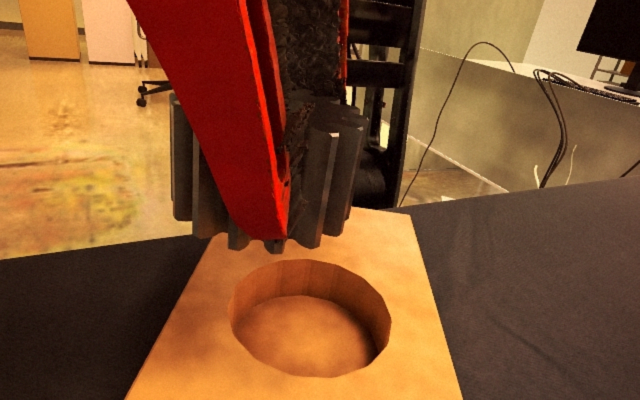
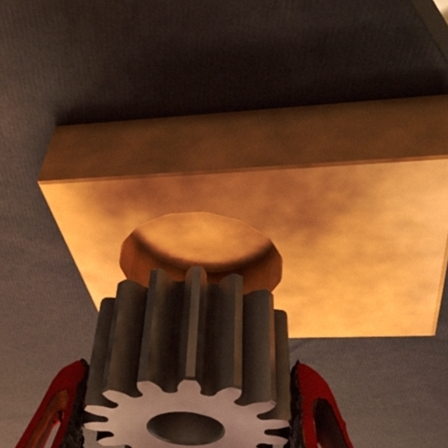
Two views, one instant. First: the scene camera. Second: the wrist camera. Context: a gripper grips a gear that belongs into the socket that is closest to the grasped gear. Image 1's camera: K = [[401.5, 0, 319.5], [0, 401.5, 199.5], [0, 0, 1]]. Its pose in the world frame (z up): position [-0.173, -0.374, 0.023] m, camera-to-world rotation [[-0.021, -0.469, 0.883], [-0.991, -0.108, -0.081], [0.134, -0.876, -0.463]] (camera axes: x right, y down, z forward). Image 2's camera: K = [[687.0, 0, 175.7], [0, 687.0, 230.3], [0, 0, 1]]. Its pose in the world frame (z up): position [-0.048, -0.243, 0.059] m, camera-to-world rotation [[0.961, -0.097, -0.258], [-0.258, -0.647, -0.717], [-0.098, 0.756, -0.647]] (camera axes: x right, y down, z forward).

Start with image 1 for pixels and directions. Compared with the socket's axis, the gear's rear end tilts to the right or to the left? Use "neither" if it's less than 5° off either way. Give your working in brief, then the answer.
Leading end at (262, 205)
10 mm back along its center line: (266, 167)
If it were straight, that would be at (265, 168)
The difference has a component of 0.6 px to the right
At about 4.31 px/mm, that's 0.6 / 4.31 = 0.1 mm
Its rear end leans asin(0.1 / 10) = 1° that way, so its leading end points to the left
Answer: neither
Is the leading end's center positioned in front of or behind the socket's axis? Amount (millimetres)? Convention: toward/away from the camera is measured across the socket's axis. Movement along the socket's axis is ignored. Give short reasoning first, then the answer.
Image 1: leading end at (262, 205), socket at (311, 308)
Image 2: leading end at (192, 322), socket at (200, 267)
Let g be the gap along the axis, d the offset away from image 1's camera, and s the offset to the right in image 1
s ≈ -15.4 mm
In image 1 it looks 22.1 mm out along the axis: 0.74 g + 0.67 d + 0.06 s = 22.1
In image 2 it looks -0.5 mm across the axis (right is positive): 0.96 d + 0.27 s = -0.5
Solving: g = 27.7 mm, d = 3.8 mm
Answer: Behind, 3.8 mm
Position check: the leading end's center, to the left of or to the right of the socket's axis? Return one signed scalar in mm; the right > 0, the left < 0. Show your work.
Leading end at (262, 205), socket at (311, 308)
Gap along the axis ≈ 27.9 mm
Pushed straight in, it lands at (256, 292)
Its miss has a component of 56.4 px to the left
Scale that way ≈ 3.65 px/mm
Offset = 56.4 / 3.65 = 15.5 mm
Answer: -15.5
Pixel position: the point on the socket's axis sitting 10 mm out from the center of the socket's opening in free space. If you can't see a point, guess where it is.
(315, 279)
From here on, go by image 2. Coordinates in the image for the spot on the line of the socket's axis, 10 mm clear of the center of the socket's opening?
(197, 297)
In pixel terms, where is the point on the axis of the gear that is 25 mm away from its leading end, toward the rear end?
(185, 427)
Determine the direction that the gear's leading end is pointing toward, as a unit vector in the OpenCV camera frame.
[0.07, -0.76, 0.64]
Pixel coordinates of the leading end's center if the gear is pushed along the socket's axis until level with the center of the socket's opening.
(201, 228)
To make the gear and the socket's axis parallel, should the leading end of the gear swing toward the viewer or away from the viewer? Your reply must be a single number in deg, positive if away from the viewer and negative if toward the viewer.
0
